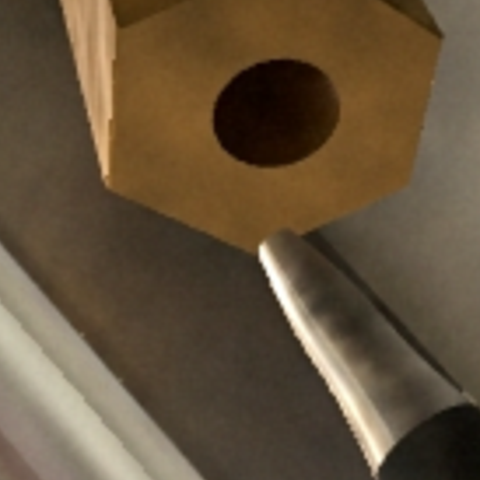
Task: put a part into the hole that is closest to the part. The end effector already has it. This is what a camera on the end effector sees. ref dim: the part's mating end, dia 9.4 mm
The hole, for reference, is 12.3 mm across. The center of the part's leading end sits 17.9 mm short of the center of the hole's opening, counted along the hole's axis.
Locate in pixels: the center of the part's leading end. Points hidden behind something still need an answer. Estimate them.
(275, 241)

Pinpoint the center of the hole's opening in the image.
(277, 114)

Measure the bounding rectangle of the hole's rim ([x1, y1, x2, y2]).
[212, 58, 340, 167]

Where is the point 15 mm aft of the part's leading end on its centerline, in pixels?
(369, 367)

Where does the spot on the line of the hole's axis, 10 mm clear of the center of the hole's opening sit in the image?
(302, 176)

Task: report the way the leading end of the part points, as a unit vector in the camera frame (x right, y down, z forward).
[-0.59, -0.71, 0.38]

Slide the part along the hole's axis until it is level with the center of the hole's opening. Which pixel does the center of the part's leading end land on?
(232, 124)

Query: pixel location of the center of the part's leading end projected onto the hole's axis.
(323, 230)

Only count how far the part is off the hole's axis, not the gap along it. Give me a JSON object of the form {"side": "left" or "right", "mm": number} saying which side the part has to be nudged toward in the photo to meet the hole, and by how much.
{"side": "right", "mm": 4.3}

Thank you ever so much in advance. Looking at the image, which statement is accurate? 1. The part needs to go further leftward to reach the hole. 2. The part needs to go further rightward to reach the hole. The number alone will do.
2

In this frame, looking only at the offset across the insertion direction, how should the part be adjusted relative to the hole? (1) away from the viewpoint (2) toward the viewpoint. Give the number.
1

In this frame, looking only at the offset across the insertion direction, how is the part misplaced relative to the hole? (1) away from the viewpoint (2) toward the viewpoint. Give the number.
2

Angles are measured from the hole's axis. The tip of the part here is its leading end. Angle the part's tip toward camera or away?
away

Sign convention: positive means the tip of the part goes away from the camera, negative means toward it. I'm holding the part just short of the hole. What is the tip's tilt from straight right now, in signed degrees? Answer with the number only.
-17
